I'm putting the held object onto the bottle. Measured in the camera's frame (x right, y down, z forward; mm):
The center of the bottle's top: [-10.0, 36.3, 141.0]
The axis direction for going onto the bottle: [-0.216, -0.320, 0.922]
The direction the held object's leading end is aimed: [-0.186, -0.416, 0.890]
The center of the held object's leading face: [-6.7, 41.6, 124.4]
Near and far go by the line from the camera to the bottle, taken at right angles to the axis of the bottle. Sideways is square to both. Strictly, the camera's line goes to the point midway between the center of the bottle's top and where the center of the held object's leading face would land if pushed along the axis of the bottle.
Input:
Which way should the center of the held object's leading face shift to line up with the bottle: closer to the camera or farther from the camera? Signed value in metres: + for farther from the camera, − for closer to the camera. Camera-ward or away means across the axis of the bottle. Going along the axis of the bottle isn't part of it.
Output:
0.0006

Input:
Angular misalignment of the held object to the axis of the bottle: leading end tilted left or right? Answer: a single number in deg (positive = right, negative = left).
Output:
3

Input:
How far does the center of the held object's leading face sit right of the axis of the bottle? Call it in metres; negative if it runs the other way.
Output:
-0.0004

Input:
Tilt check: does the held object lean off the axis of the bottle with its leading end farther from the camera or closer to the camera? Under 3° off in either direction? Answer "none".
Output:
closer
